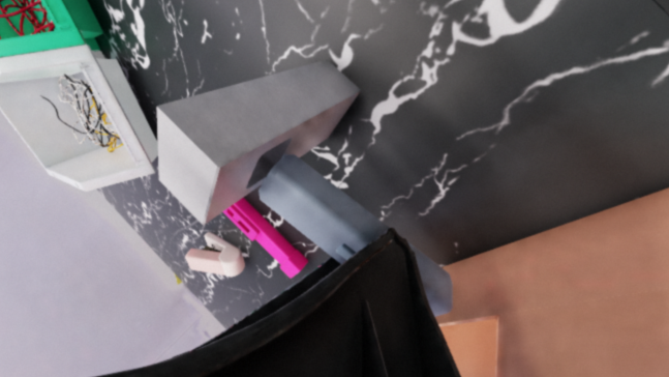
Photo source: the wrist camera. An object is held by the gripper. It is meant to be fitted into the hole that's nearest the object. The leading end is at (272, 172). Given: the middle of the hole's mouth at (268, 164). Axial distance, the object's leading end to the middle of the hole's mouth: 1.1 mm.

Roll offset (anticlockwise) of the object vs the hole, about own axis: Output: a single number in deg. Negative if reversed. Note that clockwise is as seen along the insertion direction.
-4

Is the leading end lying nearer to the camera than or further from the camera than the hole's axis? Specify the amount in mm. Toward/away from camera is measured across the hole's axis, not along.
Further, 10.3 mm

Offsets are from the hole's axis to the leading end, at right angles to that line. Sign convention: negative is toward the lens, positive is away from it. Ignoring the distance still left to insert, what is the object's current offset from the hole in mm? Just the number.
10.3

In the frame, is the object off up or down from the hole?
down

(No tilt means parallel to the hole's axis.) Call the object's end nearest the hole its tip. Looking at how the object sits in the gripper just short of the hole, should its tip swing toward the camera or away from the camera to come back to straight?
Its tip should swing 6° away from the camera.

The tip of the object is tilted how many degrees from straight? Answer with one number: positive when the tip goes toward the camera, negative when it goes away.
+6°

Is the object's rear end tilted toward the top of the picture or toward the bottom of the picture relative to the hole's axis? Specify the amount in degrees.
Up, 6 degrees
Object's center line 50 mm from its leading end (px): (360, 241)
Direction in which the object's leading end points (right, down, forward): [-0.79, -0.62, -0.04]
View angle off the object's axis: 82 degrees
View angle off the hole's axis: 75 degrees
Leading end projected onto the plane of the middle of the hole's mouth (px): (270, 171)
